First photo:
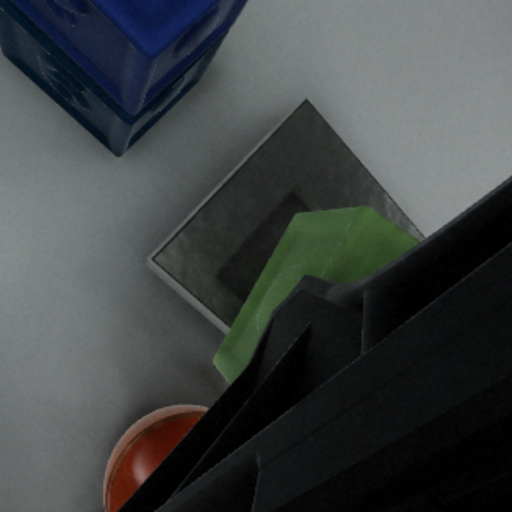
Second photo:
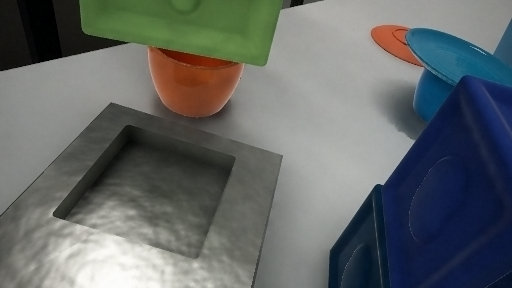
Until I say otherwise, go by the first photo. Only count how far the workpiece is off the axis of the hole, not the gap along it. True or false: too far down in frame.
True

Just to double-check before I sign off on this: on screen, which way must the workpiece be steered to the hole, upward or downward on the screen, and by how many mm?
Upward, 19.9 mm

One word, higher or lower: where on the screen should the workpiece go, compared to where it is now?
higher

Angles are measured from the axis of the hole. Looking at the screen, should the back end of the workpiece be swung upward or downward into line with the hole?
upward

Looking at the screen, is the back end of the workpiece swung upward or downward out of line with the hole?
downward

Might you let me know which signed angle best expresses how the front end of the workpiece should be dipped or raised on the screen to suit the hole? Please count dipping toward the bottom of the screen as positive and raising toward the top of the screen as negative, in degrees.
+6°

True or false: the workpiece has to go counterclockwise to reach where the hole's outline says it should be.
False.

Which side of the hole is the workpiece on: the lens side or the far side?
the lens side

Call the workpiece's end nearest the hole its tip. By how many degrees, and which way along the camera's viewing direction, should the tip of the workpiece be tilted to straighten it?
4° toward the camera
